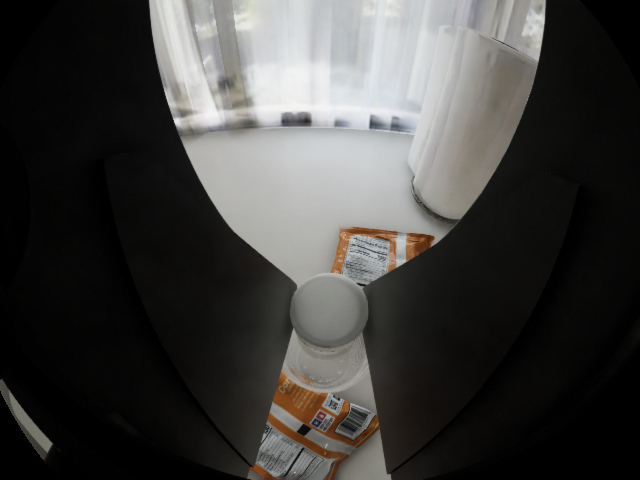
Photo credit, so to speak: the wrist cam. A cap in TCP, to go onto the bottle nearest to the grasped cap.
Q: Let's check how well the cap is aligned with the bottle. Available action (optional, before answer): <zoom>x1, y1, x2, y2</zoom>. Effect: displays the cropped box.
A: <zoom>260, 280, 370, 390</zoom>
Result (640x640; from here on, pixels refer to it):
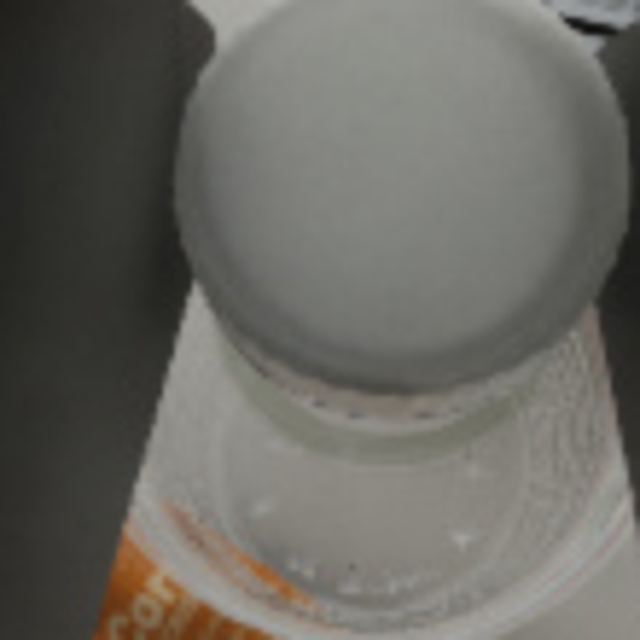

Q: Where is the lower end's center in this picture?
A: (398, 220)

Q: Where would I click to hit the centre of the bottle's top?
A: (388, 289)

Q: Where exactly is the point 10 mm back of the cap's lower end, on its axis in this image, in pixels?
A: (402, 184)

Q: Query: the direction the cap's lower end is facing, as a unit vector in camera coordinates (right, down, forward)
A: [0.01, 0.52, 0.85]

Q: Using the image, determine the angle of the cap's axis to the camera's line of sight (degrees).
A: 13 degrees

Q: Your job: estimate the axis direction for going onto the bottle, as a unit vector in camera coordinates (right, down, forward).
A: [0.00, 0.54, 0.84]

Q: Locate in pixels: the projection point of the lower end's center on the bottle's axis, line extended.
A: (397, 228)

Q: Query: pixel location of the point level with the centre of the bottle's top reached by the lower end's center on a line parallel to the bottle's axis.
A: (390, 283)

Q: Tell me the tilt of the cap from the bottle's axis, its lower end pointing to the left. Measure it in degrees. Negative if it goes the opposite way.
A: -1

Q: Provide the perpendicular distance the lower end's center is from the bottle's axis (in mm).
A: 0.6 mm
